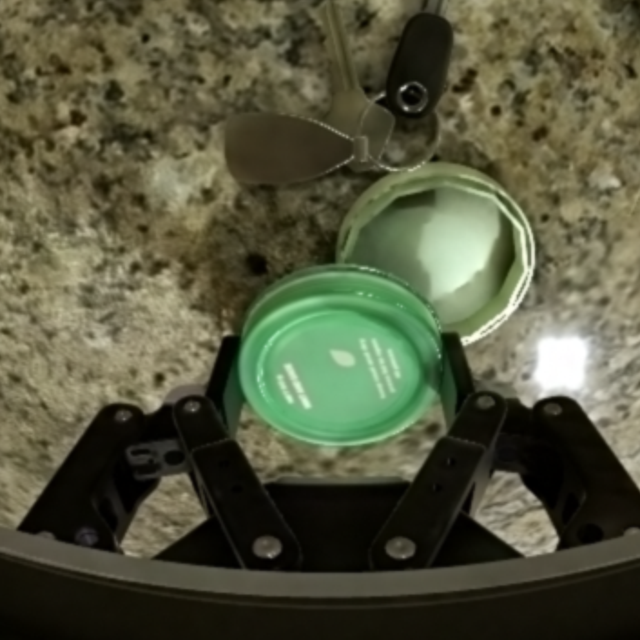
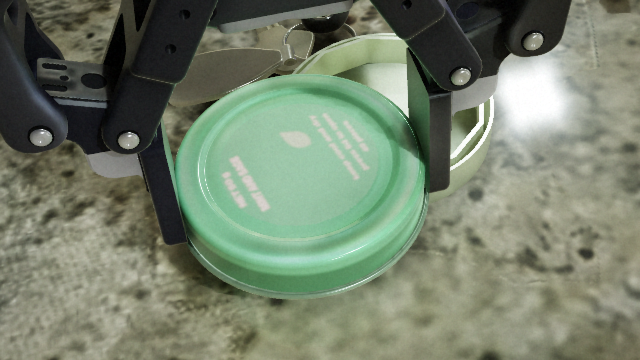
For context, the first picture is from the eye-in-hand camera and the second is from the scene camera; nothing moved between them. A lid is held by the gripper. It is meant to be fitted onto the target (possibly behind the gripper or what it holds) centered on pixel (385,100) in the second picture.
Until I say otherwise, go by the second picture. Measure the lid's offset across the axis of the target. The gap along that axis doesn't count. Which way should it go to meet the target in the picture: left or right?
Right
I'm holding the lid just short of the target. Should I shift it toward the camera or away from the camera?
I should shift it away from the camera.
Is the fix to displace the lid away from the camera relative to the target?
Yes
